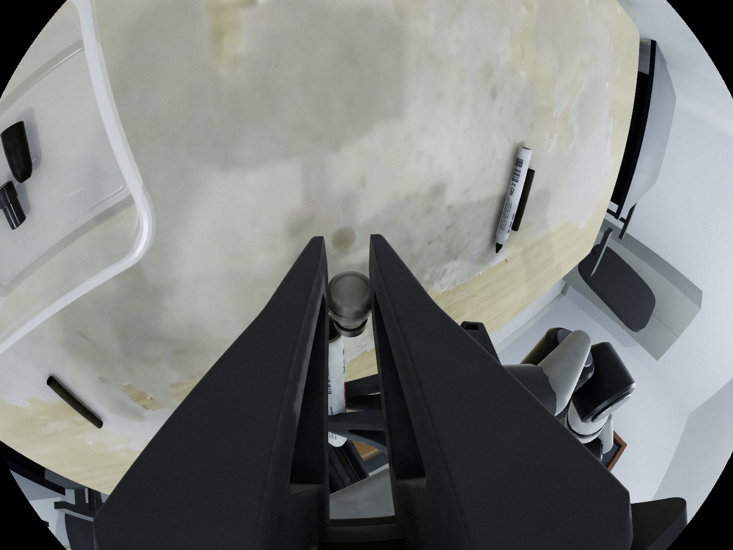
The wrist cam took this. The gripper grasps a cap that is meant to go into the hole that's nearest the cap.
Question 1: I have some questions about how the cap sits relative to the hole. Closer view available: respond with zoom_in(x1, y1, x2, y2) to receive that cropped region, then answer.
zoom_in(290, 220, 440, 370)
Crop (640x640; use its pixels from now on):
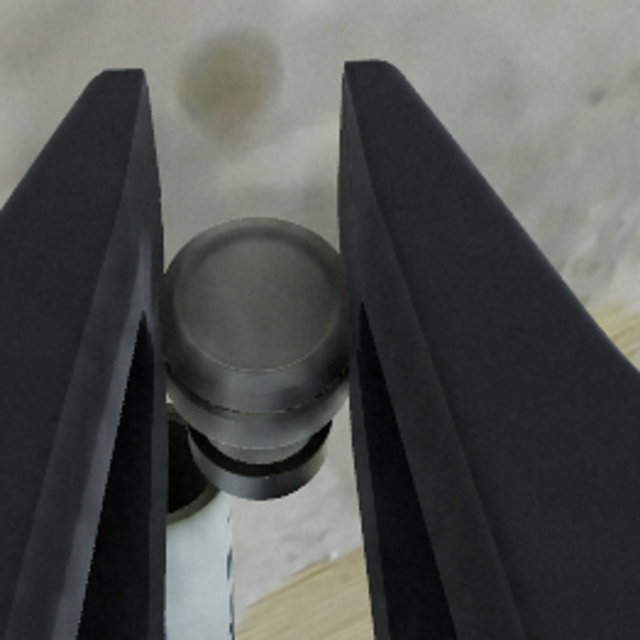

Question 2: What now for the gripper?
Tilt the cap's rear end 2° right and 22° away from the camera, pivoting on its leading end. Move the cap 9.7 mm left. Then guide it straight in.

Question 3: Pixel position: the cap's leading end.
[259, 435]

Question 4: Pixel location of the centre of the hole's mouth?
[143, 460]

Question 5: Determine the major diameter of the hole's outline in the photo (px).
144 px

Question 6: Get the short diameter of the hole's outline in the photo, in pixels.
107 px

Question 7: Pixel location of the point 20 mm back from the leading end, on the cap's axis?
[257, 329]

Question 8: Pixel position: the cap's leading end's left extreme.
[189, 439]

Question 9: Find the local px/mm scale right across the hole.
11.9

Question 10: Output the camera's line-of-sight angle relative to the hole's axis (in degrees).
42°

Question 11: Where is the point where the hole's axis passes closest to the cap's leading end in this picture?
[141, 438]

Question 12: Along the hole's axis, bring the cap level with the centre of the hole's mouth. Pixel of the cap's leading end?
[259, 458]

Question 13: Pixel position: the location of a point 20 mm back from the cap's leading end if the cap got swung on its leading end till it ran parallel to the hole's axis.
[261, 244]
